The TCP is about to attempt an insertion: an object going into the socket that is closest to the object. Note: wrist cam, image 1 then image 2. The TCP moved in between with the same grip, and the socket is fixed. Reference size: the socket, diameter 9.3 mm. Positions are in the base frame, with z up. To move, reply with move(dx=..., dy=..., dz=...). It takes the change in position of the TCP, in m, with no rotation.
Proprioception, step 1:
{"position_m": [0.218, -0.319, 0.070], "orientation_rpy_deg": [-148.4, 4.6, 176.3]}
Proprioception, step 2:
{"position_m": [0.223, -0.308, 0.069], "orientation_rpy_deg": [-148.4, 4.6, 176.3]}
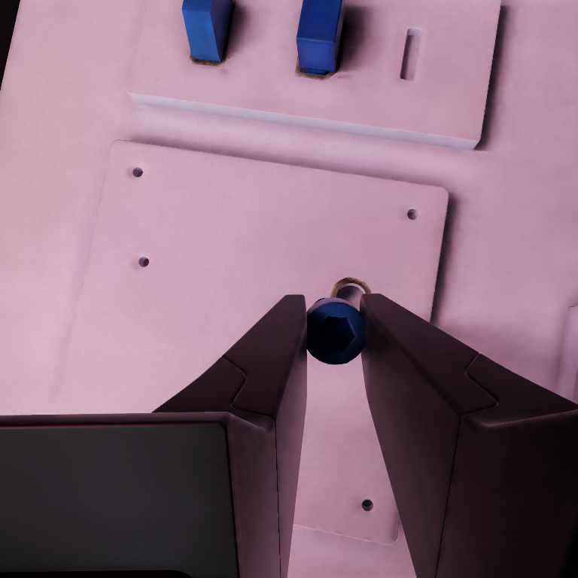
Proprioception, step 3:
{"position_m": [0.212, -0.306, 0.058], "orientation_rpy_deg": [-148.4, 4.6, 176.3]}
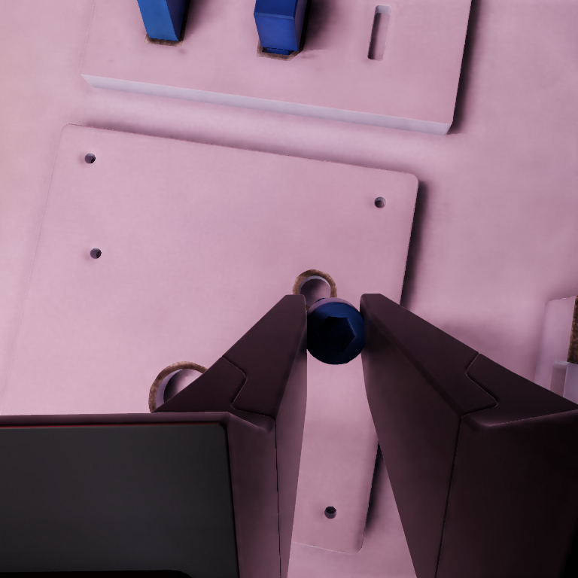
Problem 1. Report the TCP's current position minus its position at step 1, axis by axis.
[-0.006, 0.013, -0.012]

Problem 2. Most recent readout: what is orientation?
[-148.4, 4.6, 176.3]
